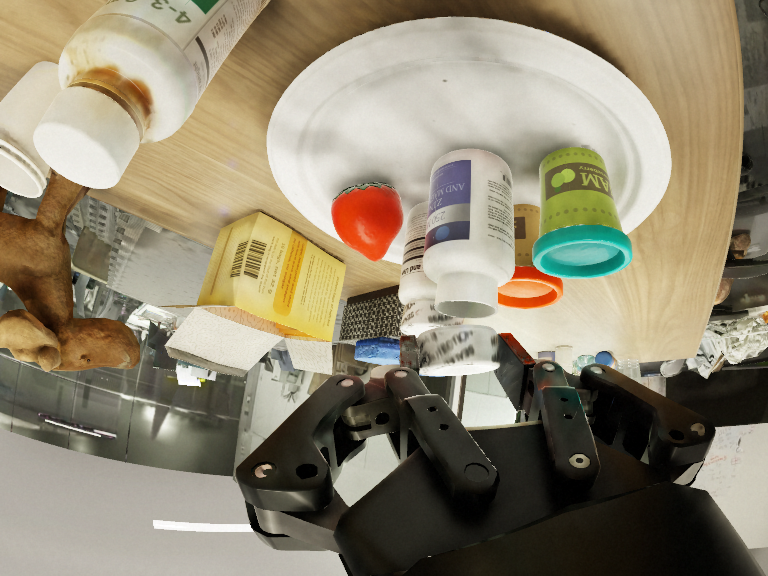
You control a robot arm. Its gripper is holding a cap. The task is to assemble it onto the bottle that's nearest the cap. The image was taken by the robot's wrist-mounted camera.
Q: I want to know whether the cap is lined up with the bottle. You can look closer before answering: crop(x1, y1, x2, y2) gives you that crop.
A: crop(380, 260, 520, 400)
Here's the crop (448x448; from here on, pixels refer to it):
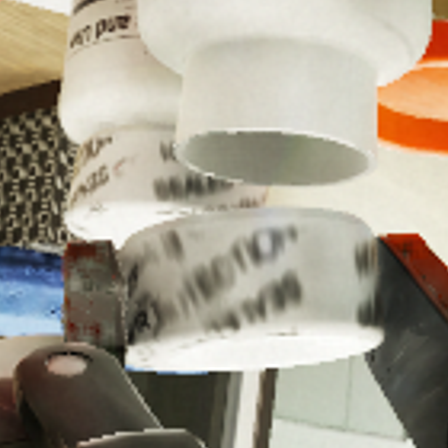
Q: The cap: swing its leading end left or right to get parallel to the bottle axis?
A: Right
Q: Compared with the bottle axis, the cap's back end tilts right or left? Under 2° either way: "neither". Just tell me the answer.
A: Right
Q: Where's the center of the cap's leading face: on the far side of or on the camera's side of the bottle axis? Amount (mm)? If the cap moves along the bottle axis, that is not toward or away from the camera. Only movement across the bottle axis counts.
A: 1.8 mm to the far side
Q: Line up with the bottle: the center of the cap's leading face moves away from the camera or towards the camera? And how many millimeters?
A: 1.8 mm towards
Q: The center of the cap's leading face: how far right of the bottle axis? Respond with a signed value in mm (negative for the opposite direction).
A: -3.5
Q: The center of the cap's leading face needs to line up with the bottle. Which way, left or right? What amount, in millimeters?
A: 3.5 mm right
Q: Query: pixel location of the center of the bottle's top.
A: x=275, y=160
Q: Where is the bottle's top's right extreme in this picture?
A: x=378, y=168
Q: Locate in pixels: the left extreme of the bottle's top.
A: x=171, y=153
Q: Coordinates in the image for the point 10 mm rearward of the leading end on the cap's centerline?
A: x=249, y=303
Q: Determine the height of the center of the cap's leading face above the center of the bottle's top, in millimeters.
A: 11.5
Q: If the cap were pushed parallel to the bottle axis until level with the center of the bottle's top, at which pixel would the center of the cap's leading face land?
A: x=251, y=162
